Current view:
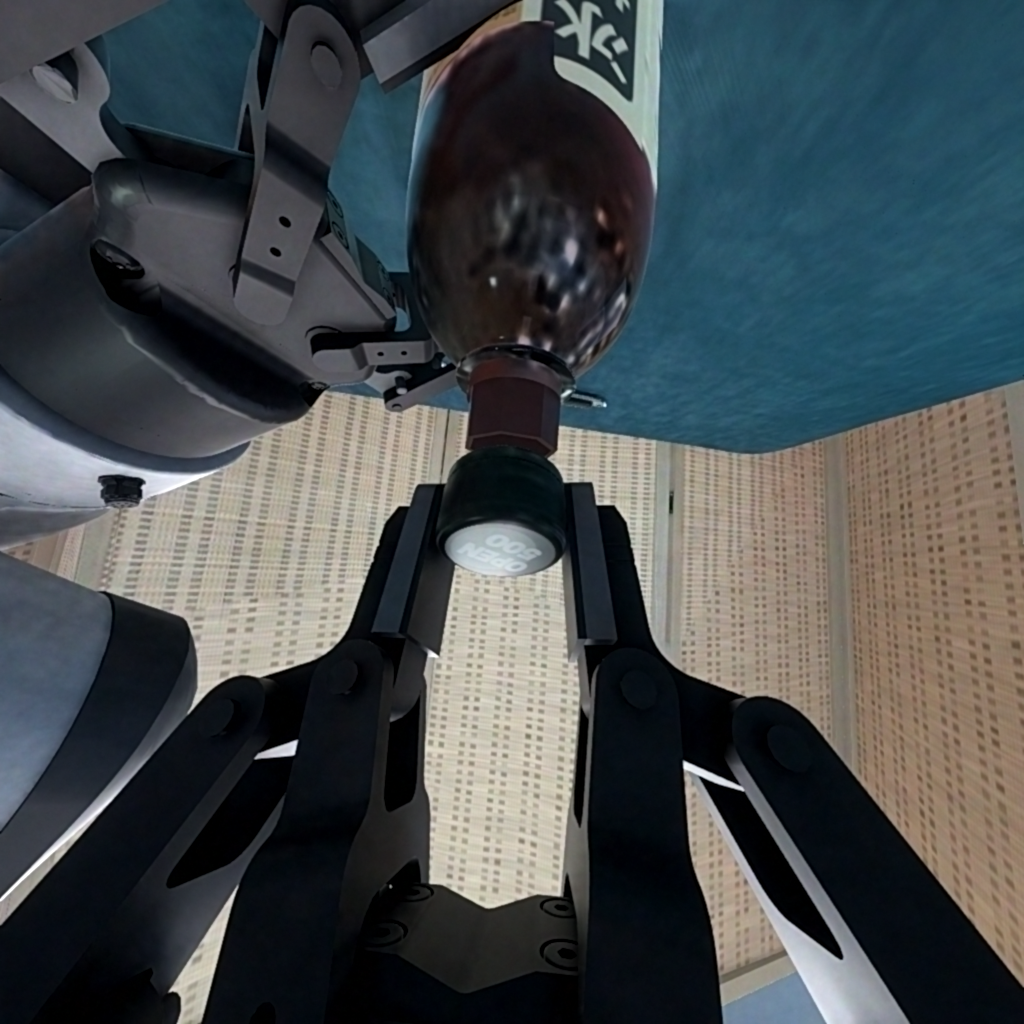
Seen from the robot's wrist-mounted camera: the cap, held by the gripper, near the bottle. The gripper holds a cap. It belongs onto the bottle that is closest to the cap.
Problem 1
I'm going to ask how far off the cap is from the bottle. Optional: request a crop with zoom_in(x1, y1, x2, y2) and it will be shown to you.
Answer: zoom_in(380, 380, 600, 600)
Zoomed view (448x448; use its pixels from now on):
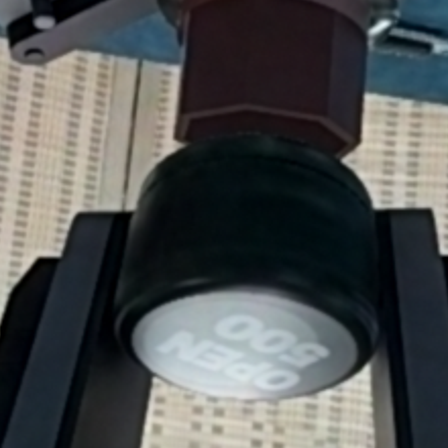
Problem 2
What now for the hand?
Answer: Tilt the cap's rear end 27.5° to the far side, pivoting on its leading end. Then slide it straight on.
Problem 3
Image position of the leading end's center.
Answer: [256, 219]
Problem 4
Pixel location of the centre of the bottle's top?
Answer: [265, 141]
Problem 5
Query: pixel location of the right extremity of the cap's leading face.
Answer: [372, 228]
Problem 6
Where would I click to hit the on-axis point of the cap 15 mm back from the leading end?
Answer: [248, 321]
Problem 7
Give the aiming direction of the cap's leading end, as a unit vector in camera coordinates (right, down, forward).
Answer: [0.05, -0.82, 0.57]
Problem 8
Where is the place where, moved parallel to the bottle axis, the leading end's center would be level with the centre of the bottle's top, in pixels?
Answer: [262, 141]
